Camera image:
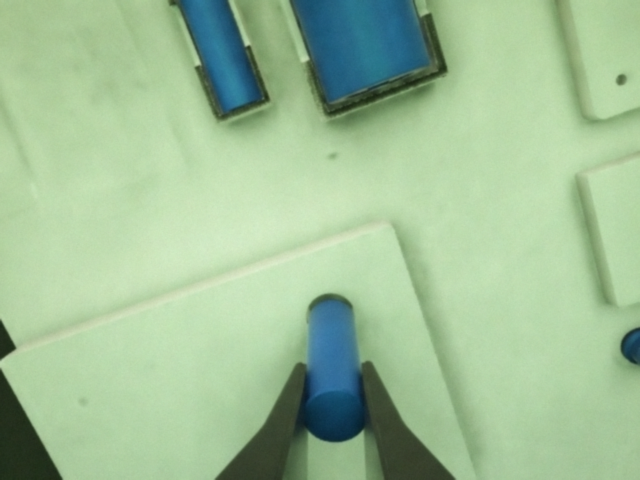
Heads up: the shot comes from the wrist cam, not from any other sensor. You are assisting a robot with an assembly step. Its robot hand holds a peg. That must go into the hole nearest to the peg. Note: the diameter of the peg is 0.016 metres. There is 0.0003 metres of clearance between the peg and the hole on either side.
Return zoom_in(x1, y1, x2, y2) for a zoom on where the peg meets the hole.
zoom_in(250, 230, 440, 420)
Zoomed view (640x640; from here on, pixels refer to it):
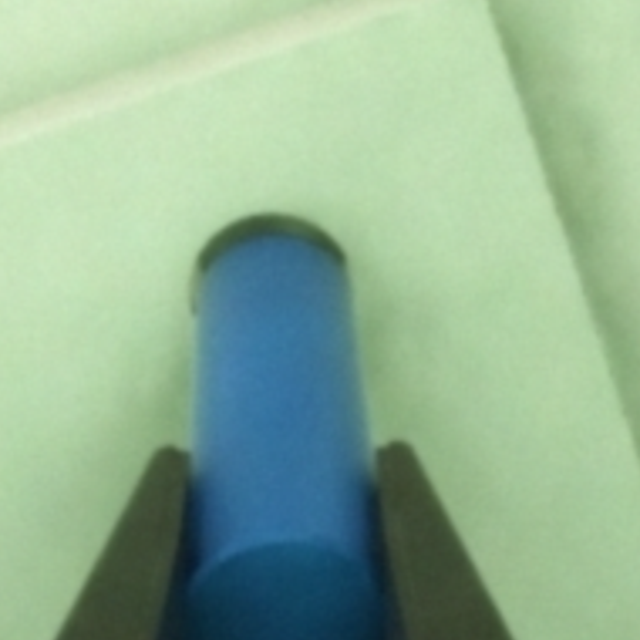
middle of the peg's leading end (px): (275, 302)
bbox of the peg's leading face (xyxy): [196, 230, 353, 371]
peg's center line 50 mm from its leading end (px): (287, 629)
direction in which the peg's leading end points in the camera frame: [0.01, -0.31, 0.95]
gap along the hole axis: 2 mm
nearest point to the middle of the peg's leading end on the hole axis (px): (271, 299)
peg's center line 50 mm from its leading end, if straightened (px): (276, 579)
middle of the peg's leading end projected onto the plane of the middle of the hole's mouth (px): (275, 294)

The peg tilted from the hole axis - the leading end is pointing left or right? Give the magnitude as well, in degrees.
left, 0.9°

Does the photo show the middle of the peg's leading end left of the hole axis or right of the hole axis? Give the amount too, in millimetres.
0 mm

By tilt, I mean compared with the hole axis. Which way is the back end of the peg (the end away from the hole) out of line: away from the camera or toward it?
Away from the camera

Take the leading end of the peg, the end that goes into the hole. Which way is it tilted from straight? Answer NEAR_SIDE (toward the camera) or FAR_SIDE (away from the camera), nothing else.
NEAR_SIDE
